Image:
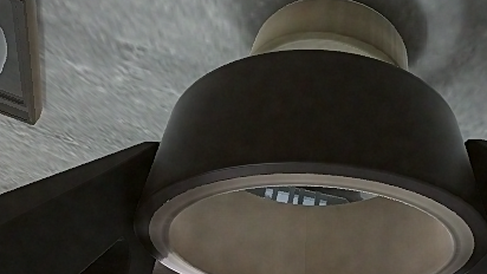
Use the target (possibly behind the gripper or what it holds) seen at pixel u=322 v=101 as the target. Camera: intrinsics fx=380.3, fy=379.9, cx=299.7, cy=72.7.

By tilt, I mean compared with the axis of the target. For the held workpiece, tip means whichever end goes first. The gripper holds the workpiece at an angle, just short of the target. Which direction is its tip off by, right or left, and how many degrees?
Left, 6 degrees

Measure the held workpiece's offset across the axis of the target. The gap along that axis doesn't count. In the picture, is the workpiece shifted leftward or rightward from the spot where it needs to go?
It's shifted leftward.

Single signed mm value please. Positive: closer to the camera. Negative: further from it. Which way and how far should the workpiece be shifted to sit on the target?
1.8
